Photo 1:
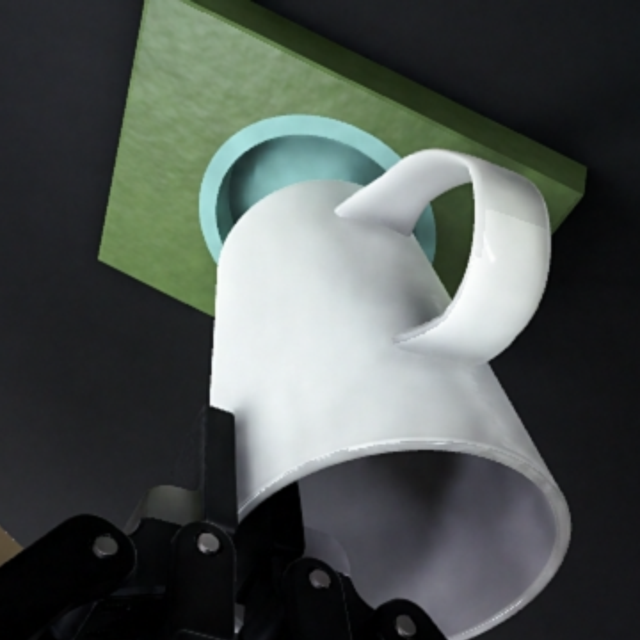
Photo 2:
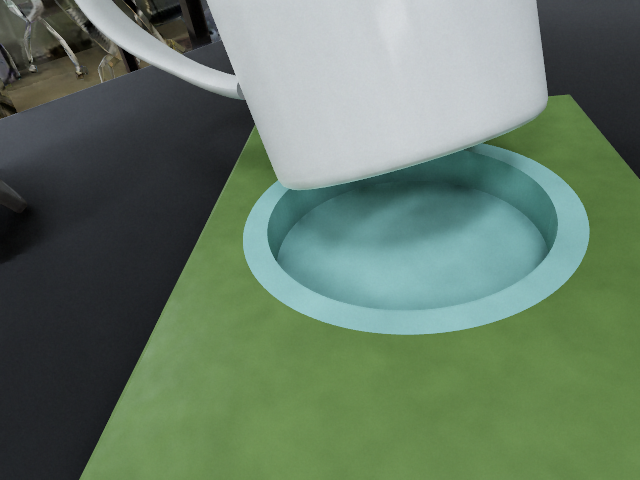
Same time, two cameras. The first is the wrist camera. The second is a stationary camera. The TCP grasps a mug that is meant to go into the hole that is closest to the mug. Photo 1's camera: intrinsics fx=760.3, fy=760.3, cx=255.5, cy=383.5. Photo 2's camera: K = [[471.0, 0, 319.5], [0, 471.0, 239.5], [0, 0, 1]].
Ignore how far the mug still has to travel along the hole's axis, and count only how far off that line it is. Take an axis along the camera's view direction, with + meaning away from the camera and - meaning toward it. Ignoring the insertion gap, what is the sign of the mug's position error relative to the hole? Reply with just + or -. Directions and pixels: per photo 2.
+

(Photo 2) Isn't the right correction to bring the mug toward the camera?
Yes

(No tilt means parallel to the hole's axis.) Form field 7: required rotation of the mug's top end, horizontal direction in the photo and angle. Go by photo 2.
Right, 13°

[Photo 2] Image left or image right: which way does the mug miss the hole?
Image right

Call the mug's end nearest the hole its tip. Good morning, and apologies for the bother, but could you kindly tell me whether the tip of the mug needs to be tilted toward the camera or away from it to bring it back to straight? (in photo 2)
Away

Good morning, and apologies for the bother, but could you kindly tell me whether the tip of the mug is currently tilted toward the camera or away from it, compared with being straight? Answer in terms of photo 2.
Toward
